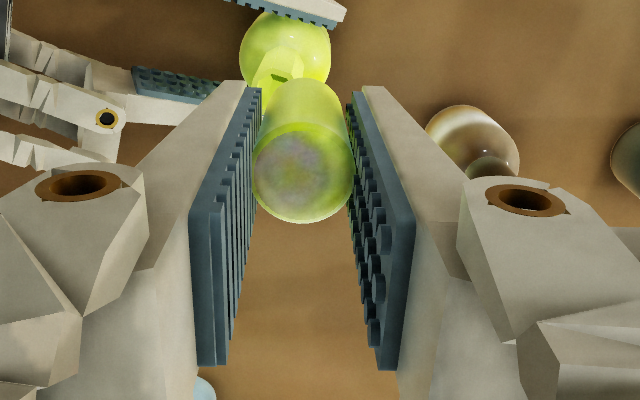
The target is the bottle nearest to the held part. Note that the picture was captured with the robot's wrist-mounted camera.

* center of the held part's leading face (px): (304, 114)
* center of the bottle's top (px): (274, 93)
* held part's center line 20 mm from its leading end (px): (303, 143)
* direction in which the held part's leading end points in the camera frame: [-0.02, -0.42, 0.91]
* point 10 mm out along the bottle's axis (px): (271, 104)

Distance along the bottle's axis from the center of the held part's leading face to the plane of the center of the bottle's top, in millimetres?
Can't tell exactly when looking along the axis: probably 8 to 23 mm. A side view would help.
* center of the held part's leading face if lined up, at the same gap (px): (268, 112)
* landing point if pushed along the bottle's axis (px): (305, 95)

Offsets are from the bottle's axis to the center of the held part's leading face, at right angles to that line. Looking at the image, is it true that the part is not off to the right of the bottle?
No

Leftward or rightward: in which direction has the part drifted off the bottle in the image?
Rightward
